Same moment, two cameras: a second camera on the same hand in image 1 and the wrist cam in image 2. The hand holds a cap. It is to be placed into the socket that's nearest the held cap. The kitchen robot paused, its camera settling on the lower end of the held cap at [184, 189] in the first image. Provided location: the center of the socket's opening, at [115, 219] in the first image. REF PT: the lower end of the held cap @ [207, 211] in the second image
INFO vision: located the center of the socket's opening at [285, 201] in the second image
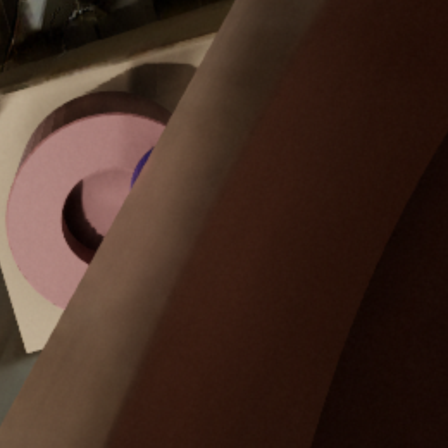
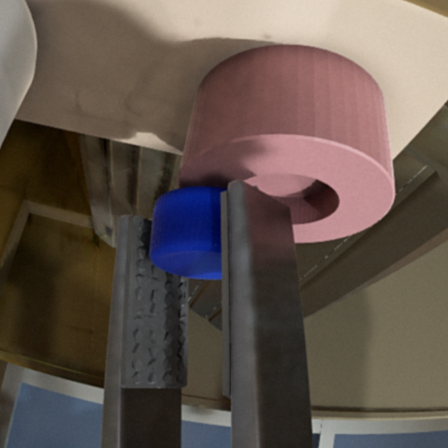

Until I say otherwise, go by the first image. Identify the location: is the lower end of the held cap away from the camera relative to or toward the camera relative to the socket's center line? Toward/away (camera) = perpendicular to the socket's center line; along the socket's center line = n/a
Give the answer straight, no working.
Toward
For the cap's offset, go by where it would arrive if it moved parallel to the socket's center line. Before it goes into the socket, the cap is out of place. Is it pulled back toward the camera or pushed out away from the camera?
Pulled back
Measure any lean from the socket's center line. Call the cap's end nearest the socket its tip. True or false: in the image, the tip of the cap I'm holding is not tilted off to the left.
True
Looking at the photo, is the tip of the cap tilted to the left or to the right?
To the right.
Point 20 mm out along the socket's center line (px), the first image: [119, 252]
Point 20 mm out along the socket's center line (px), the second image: [280, 265]
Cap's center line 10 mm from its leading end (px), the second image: [205, 242]
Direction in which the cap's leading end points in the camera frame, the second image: [0.07, -0.85, 0.52]
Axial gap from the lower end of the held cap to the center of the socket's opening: 5 mm
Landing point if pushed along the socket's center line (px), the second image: [210, 194]
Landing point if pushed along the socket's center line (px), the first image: [180, 183]
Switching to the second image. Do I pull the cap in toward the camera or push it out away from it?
Pull it in toward the camera, 1 mm.
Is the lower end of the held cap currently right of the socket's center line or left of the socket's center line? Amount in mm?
22 mm left
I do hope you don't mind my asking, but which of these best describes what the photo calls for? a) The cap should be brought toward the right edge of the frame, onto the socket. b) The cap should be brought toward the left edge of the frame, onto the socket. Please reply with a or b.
a
